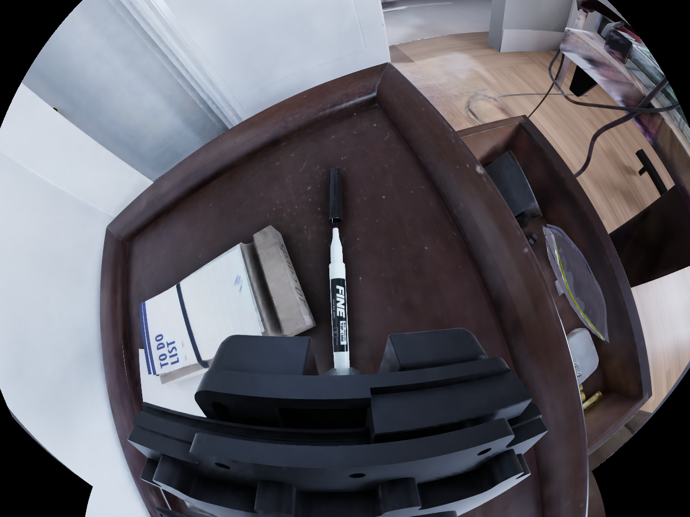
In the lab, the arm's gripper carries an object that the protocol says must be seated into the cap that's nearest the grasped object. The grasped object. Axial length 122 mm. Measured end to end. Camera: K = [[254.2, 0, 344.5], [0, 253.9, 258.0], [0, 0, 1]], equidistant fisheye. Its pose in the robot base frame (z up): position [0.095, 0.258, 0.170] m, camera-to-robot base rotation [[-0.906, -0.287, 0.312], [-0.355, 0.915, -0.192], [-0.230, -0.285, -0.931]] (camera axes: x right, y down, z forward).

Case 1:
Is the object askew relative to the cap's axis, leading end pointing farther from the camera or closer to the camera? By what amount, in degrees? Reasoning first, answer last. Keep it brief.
If it were straight, the object would be seen about 65° from end-on
It's seen about 61° from end-on
Its tail end leans 65 - 61 = 4° closer to the camera, so its leading end points farther from the camera
=> Farther, 4°

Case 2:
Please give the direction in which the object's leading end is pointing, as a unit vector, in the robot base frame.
[0.43, -0.90, -0.05]

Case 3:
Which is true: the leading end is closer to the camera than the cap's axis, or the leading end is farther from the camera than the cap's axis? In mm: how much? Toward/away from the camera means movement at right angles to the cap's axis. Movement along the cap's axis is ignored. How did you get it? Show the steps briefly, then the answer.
Leading end at [335, 222], cap at [335, 220]
Gap along the axis ≈ 0.6 mm
Pushed straight in, it lands at [335, 221]
Its miss has a component of 1.1 px farther from the camera
Scale that way ≈ 0.56 px/mm
Offset = 1.1 / 0.56 = 2.0 mm
=> Farther, 2.0 mm

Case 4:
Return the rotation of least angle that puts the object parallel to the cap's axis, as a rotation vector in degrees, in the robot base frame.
[-3, -1, -2]

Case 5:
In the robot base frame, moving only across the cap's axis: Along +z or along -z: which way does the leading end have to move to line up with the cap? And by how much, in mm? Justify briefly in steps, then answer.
Move right ≈ -0.1 mm, along [-0.89, -0.38, -0.26]
Move farther from the camera ≈ -1.9 mm, along [0.24, 0.09, -0.97]
z: -0.1 × -0.26 + -1.9 × -0.97 = 1.9 mm
=> +z, 1.9 mm
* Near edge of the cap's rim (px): [335, 218]
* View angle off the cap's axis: 65°
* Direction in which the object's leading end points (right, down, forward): [-0.05, -0.93, 0.35]
